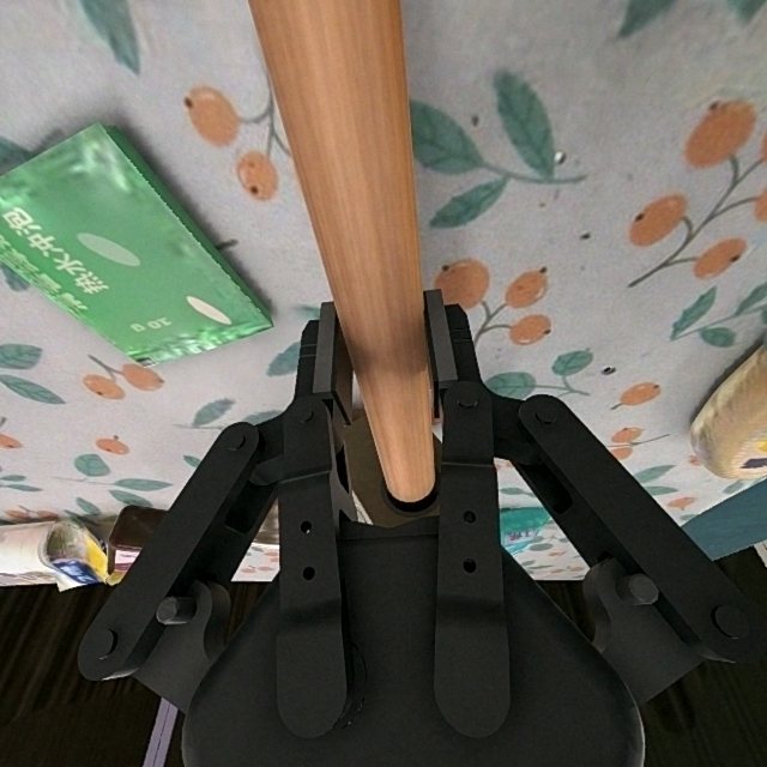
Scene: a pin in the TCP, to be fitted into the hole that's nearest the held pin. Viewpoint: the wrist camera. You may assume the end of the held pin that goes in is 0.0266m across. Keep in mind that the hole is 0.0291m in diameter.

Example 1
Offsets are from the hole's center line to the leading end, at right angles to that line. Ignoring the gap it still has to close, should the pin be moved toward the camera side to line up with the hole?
Yes
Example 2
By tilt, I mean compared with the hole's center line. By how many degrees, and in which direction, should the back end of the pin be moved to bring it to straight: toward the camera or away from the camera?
2°, toward the camera
